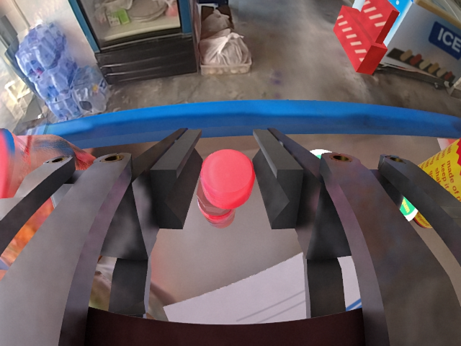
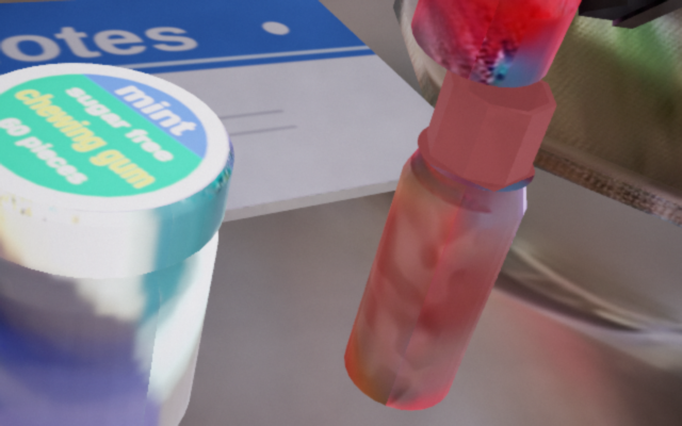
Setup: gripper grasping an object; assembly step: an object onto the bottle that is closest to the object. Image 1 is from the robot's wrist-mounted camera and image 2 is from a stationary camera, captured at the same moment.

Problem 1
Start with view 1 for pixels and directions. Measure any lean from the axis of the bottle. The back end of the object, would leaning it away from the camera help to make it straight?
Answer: No
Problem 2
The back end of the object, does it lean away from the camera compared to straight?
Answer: Yes
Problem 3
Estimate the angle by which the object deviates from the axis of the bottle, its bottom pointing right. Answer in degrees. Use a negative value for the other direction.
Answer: -1
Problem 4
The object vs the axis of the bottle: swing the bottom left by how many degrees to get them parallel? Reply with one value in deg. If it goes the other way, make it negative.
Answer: -1
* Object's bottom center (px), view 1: (227, 185)
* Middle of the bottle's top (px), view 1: (215, 189)
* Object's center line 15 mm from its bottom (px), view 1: (227, 173)
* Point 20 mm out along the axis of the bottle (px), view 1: (212, 179)
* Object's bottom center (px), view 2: (480, 43)
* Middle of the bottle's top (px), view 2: (502, 84)
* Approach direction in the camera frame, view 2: [-0.22, 0.78, 0.58]
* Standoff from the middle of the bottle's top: 8.5 mm
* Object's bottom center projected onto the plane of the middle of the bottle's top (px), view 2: (467, 80)
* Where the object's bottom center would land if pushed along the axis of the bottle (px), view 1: (227, 189)
